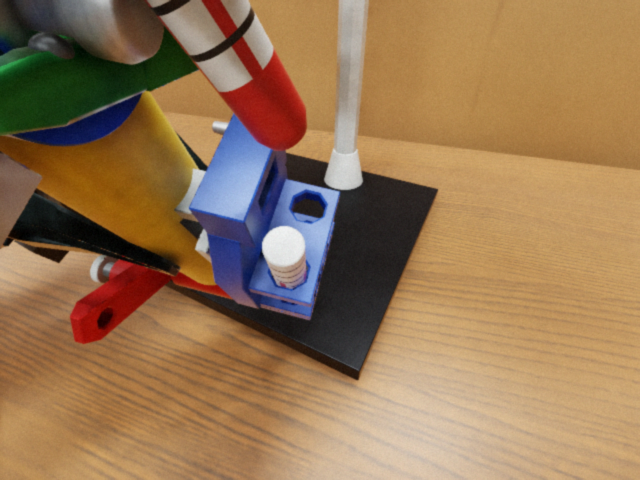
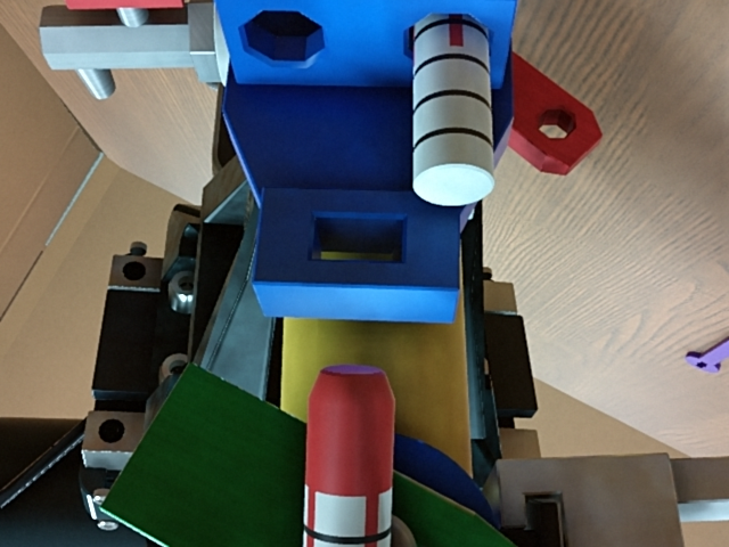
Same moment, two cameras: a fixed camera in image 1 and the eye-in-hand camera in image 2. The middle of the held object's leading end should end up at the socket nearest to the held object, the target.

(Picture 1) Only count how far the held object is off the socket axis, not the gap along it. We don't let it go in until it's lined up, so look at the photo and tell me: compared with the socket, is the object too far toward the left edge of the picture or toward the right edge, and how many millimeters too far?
Toward the left edge, 3.4 mm
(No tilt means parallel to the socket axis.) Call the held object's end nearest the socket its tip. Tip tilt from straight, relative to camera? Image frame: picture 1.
9.7° toward the camera.
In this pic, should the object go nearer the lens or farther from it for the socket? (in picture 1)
Farther
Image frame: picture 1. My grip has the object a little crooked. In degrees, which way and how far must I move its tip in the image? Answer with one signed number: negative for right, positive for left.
24.4°
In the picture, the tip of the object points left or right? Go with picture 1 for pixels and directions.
right
